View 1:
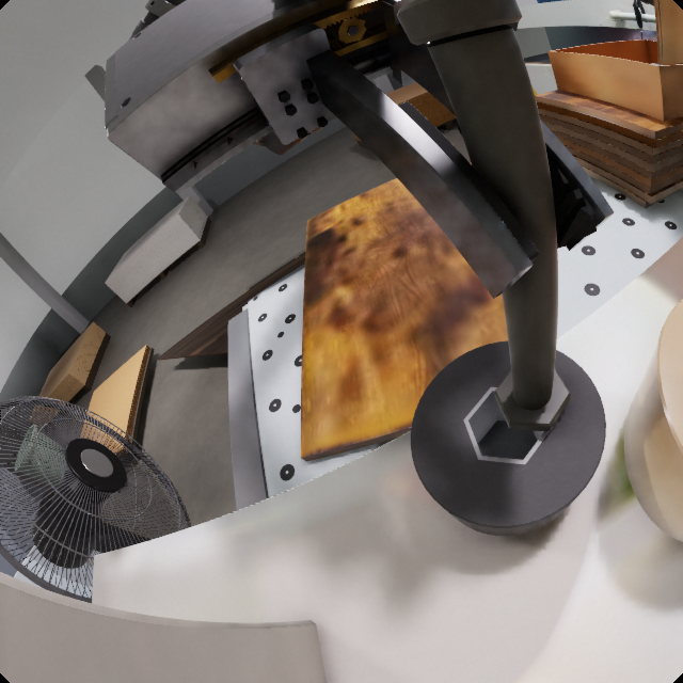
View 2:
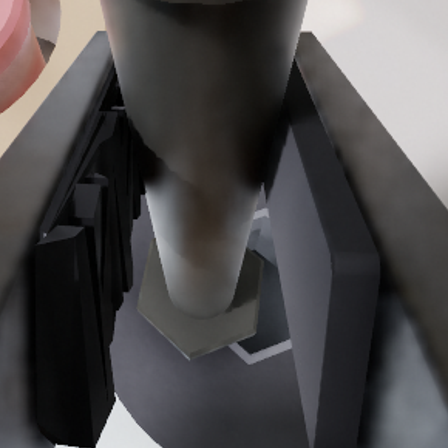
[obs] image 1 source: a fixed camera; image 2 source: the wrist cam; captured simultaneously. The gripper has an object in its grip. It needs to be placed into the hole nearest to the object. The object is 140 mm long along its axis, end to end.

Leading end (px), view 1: [532, 399]
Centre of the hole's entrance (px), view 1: [507, 423]
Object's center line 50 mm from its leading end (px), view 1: [531, 325]
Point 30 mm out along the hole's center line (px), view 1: [504, 390]
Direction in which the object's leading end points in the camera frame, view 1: [0.46, 0.60, 0.65]
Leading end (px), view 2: [201, 288]
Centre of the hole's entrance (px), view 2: [258, 280]
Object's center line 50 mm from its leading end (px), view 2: [204, 232]
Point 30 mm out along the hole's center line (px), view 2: [270, 248]
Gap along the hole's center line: 0.9 mm
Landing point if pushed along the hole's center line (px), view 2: [201, 289]
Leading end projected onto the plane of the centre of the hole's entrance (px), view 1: [532, 400]
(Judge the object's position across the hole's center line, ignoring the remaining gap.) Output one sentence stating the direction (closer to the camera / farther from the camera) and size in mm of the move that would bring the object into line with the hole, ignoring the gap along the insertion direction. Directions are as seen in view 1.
Move it 10.3 mm closer to the camera.
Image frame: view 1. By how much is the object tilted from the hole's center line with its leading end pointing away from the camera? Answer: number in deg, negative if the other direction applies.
-1
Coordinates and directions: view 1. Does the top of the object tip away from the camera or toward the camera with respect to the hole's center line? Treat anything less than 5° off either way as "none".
none
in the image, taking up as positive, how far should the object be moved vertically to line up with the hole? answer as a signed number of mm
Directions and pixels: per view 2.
+2.1 mm
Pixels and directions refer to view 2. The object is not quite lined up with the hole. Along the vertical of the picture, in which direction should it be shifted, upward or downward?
Upward
